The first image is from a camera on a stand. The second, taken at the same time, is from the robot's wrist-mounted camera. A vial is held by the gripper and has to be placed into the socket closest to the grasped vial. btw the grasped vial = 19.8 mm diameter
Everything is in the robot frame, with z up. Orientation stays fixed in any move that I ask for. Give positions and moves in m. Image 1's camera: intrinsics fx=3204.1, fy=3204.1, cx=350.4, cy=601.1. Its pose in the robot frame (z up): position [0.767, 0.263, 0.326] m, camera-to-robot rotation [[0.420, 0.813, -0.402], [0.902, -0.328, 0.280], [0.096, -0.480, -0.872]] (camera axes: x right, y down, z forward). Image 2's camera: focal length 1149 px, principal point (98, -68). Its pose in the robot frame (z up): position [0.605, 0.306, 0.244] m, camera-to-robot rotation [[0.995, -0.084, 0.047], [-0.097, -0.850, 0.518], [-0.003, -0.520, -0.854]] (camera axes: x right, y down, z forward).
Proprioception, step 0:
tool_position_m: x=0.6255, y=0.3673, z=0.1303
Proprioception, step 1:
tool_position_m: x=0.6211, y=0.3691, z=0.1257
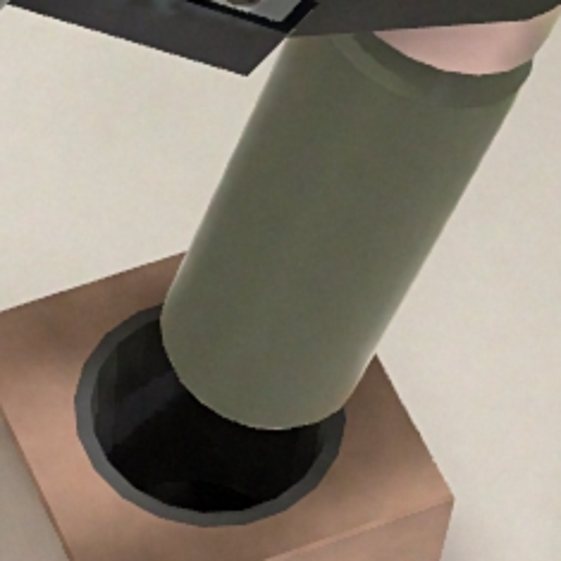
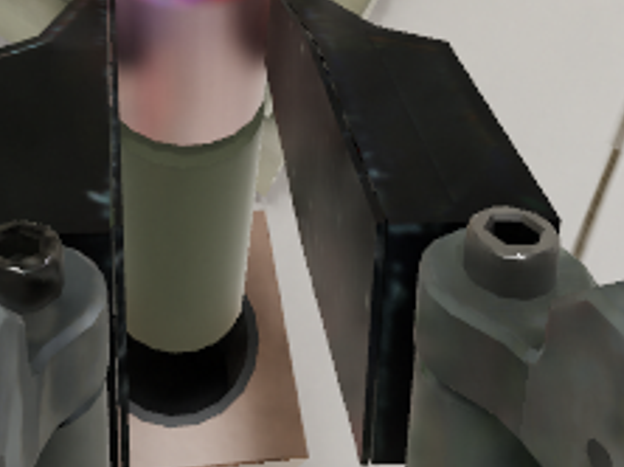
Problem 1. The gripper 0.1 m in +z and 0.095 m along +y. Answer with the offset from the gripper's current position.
x=0.0000, y=0.0950, z=0.1000

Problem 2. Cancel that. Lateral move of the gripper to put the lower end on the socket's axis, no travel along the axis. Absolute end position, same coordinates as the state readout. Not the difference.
x=0.6206, y=0.3653, z=0.1257
